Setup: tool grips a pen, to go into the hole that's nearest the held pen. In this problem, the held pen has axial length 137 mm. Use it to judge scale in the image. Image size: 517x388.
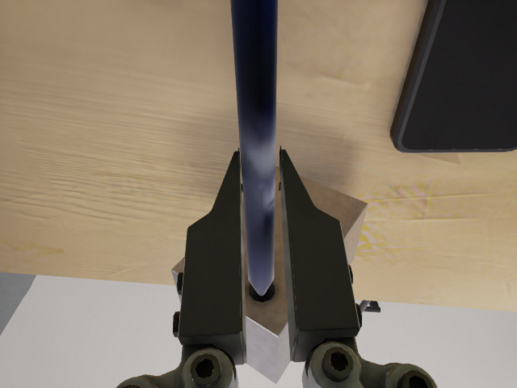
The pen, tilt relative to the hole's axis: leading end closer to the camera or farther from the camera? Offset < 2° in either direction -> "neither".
neither

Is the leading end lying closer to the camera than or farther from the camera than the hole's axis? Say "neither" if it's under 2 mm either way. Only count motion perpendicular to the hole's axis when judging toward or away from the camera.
closer

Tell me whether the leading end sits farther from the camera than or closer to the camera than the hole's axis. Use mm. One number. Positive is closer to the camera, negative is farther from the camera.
5.5
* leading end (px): (261, 292)
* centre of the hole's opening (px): (261, 290)
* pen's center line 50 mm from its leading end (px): (259, 213)
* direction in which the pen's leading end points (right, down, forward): [0.02, 0.73, 0.68]
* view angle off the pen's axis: 33°

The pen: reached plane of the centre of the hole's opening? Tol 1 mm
no
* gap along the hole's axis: 6.7 mm
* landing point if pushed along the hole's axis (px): (261, 300)
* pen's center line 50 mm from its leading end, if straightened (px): (259, 213)
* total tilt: 0°
